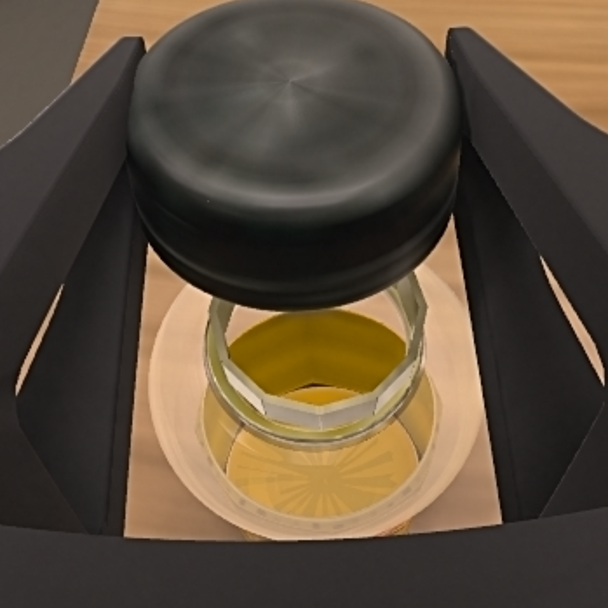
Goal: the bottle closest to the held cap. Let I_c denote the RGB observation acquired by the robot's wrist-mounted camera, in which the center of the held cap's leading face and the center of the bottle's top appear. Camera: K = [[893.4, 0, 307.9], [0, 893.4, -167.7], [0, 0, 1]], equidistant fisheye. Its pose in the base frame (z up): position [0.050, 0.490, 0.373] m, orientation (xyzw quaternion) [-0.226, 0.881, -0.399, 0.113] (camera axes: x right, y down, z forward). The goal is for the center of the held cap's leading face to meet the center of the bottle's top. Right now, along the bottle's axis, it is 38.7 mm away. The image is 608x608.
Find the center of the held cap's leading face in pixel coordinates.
x=294, y=182
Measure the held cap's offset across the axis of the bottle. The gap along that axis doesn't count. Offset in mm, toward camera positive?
-5.4 mm
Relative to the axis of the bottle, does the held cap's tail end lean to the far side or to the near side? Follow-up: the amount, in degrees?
Far side, 14°
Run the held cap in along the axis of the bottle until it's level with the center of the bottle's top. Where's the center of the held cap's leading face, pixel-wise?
x=302, y=282
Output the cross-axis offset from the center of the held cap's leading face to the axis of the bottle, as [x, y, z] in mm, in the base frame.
[-4.9, 3.4, 0.0]
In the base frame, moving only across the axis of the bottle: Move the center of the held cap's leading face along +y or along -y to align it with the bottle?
+y
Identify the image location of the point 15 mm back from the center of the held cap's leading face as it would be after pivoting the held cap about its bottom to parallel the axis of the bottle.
x=290, y=125
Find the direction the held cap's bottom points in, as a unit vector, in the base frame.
[-0.13, 0.21, -0.97]
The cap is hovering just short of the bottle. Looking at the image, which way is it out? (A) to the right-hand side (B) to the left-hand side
B
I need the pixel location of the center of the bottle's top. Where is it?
x=317, y=311
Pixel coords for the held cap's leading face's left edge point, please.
x=135, y=185
